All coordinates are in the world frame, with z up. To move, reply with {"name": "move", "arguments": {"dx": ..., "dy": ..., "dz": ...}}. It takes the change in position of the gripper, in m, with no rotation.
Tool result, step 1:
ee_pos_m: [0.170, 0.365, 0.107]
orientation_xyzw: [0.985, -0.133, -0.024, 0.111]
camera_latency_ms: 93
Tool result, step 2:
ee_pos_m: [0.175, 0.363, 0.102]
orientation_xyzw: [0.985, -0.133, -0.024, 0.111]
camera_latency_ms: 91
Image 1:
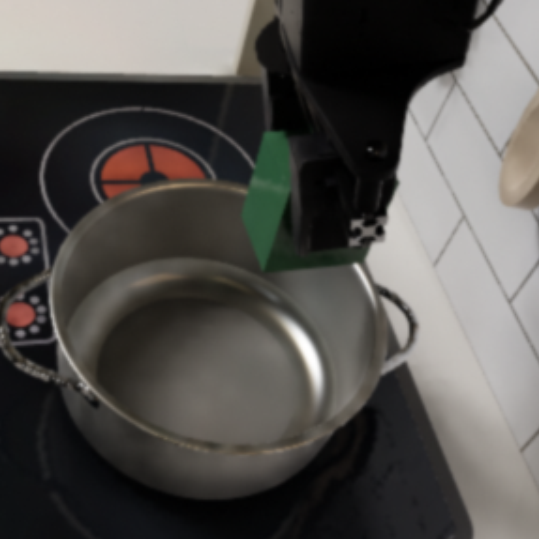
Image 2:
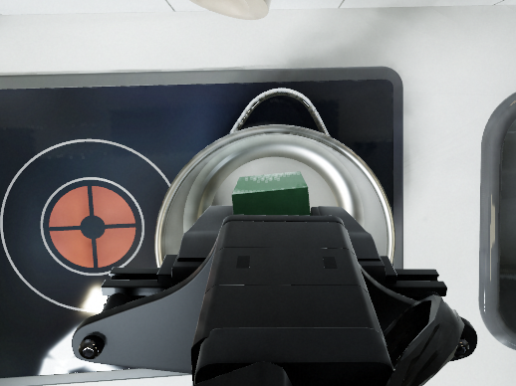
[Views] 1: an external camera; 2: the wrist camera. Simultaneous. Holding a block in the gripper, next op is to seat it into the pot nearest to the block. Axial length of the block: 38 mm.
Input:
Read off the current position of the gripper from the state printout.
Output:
[0.175, 0.363, 0.102]
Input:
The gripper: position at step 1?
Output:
[0.170, 0.365, 0.107]
